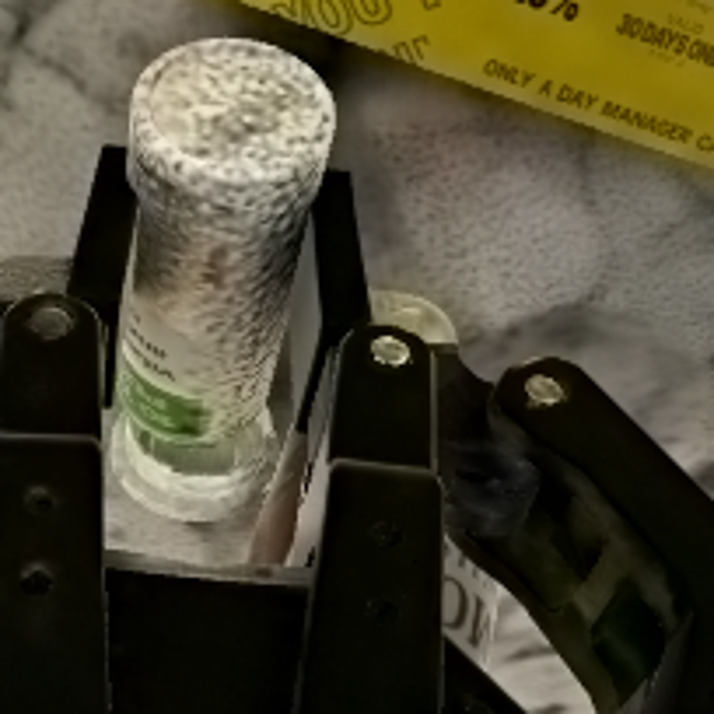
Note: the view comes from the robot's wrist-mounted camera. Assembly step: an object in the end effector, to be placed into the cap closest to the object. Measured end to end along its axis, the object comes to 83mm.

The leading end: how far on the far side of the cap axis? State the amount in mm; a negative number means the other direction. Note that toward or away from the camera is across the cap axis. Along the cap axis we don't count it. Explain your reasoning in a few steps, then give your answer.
Leading end at (189, 398), cap at (200, 419)
Gap along the axis ≈ 3.0 mm
Pushed straight in, it lands at (188, 407)
Its miss has a component of 10.1 px away from the camera
Scale that way ≈ 3.81 px/mm
Offset = 10.1 / 3.81 = 2.7 mm
Answer: 2.7
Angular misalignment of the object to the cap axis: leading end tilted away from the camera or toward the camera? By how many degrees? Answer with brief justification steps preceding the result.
If it were straight, the object would be seen about 40° from end-on
It's seen about 29° from end-on
Its tail end leans 40 - 29 = 11° toward the camera, so its leading end points away from the camera
Answer: Away, 11°
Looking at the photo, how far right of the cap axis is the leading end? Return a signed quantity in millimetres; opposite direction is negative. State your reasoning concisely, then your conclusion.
Leading end at (189, 398), cap at (200, 419)
Gap along the axis ≈ 3.0 mm
Pushed straight in, it lands at (188, 407)
Its miss has a component of 14.3 px left
Scale that way ≈ 5.06 px/mm
Offset = 14.3 / 5.06 = 2.8 mm
Answer: -2.8
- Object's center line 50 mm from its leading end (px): (213, 248)
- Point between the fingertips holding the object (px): (219, 205)
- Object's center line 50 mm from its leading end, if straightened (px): (222, 209)
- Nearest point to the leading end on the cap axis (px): (202, 410)
